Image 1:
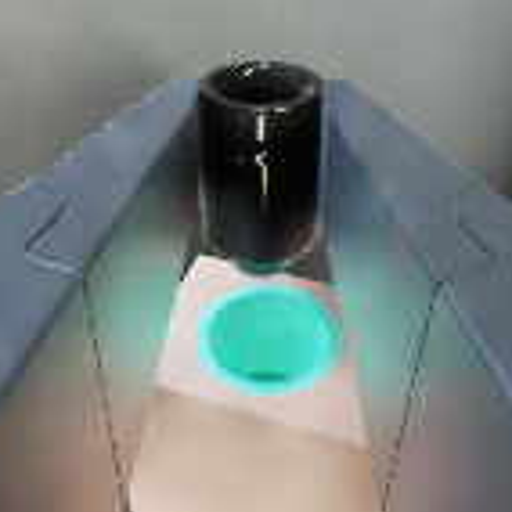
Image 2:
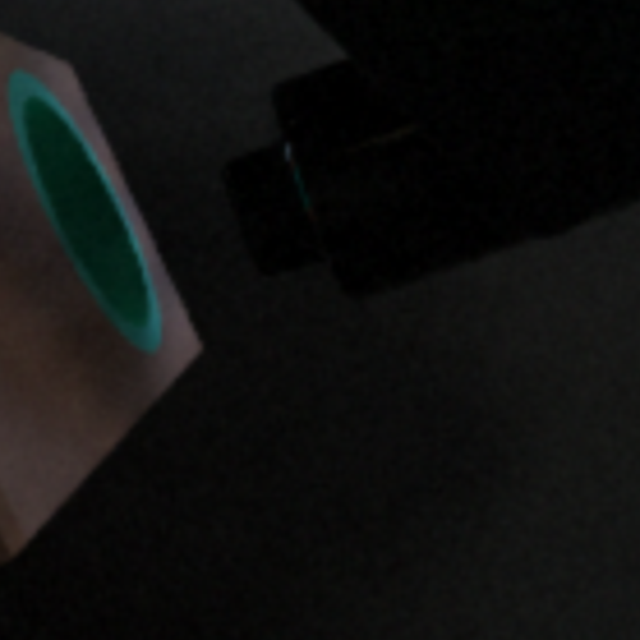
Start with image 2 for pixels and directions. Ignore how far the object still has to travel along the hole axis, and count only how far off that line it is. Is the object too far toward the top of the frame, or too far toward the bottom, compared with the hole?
Too far toward the bottom
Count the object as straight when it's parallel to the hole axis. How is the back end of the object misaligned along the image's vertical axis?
Tilted down
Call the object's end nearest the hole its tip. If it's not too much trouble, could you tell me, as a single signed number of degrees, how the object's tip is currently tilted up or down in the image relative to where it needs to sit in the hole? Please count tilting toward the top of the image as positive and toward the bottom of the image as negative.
+4.0°
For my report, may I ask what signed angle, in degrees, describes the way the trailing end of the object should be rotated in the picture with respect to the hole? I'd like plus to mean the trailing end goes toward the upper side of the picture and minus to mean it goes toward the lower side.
+4.0°
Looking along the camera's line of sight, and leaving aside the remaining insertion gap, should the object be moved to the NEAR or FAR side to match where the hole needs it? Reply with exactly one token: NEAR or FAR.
NEAR
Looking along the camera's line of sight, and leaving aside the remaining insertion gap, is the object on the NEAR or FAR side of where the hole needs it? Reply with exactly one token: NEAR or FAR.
FAR
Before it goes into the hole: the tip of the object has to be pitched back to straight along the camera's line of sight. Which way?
Away from the lens
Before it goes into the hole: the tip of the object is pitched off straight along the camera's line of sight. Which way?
Toward the lens
